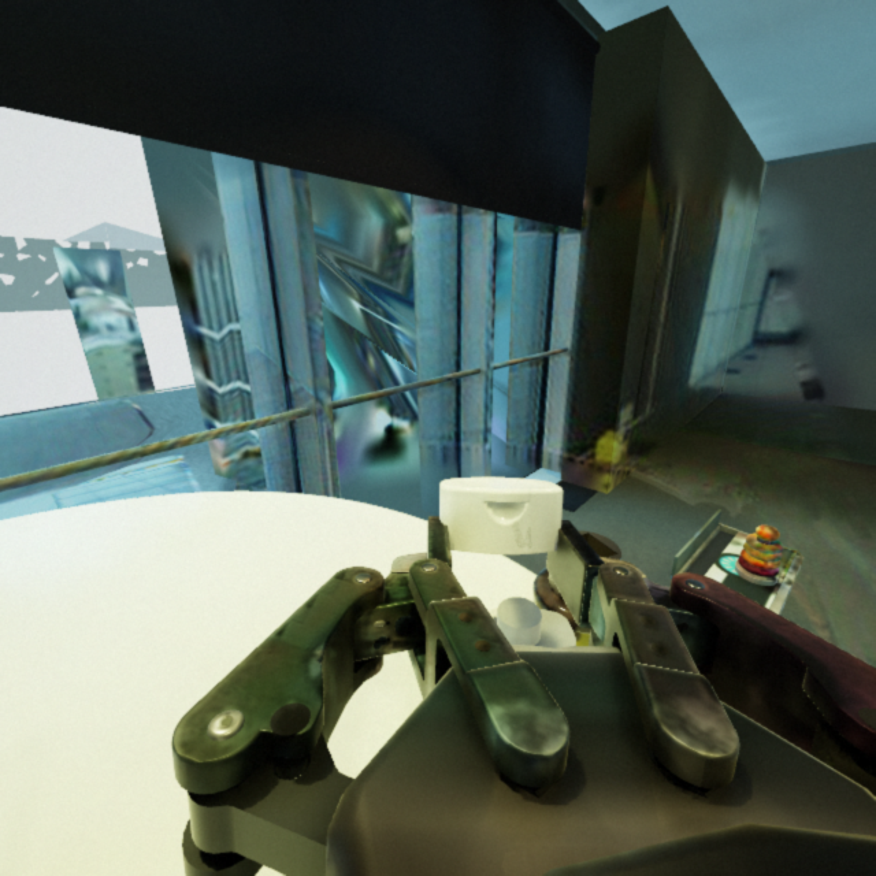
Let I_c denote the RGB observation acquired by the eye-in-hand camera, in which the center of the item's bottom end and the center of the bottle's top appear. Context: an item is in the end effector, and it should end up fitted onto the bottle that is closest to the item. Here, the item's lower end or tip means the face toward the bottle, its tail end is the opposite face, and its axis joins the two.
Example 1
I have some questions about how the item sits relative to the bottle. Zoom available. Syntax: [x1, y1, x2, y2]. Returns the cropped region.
[420, 480, 660, 720]
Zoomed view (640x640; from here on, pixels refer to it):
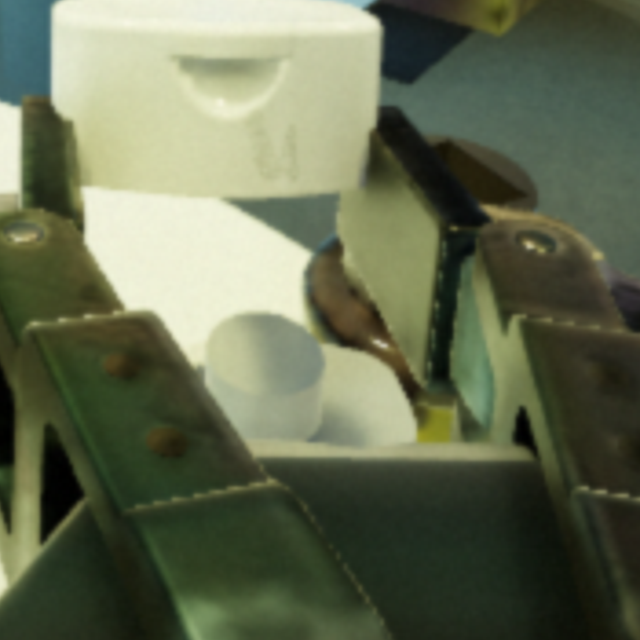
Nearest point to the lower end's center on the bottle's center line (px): (271, 169)
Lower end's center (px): (208, 165)

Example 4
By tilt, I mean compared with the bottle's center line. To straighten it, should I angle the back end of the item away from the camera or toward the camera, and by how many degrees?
Toward the camera, 15.8 degrees
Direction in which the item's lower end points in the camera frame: [-0.02, 1.00, 0.06]
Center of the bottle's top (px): (264, 351)

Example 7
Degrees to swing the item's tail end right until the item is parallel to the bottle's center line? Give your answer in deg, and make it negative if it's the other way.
-0.3

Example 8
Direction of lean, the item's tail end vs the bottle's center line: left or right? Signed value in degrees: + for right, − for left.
0.3
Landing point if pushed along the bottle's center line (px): (205, 345)
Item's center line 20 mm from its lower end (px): (212, 29)
